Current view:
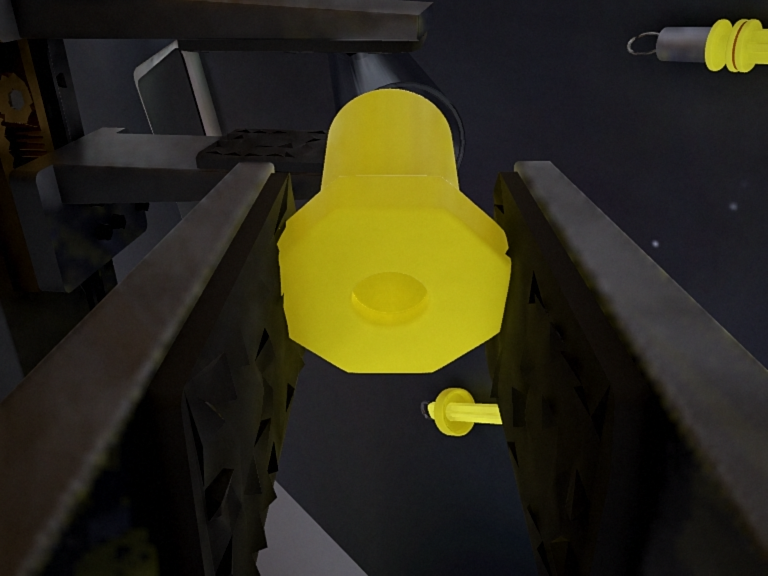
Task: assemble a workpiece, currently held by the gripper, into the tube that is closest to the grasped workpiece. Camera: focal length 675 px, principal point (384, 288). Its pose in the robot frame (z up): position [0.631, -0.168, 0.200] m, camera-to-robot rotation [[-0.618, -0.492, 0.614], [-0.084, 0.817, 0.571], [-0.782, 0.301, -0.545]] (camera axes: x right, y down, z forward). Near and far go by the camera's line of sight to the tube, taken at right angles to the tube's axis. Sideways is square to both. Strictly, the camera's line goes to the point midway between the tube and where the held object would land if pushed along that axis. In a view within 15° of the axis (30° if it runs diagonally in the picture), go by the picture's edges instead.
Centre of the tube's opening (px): (403, 147)
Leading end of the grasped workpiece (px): (389, 144)
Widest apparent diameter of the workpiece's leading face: 124 px
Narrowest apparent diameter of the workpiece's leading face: 107 px
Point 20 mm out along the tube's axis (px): (423, 191)
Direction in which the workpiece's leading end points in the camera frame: [0.01, -0.70, 0.71]

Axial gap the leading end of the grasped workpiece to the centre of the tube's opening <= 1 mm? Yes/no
No
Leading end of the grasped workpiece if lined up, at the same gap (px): (415, 173)
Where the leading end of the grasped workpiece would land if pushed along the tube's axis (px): (380, 120)

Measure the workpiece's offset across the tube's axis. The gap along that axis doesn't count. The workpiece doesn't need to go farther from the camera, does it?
Yes, it does.

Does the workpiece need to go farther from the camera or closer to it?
Farther from the camera, by 5 mm.

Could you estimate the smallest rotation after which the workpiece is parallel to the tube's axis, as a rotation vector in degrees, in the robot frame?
[10, -4, 14]

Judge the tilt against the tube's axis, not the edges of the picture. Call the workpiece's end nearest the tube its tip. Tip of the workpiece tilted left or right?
Right

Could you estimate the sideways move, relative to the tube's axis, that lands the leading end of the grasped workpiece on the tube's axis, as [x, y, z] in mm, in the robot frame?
[-2.5, 3.8, -2.8]

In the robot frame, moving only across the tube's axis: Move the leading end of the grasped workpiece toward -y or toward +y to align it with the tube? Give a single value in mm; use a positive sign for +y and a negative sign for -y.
4

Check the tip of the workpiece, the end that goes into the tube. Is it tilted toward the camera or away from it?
Toward the camera
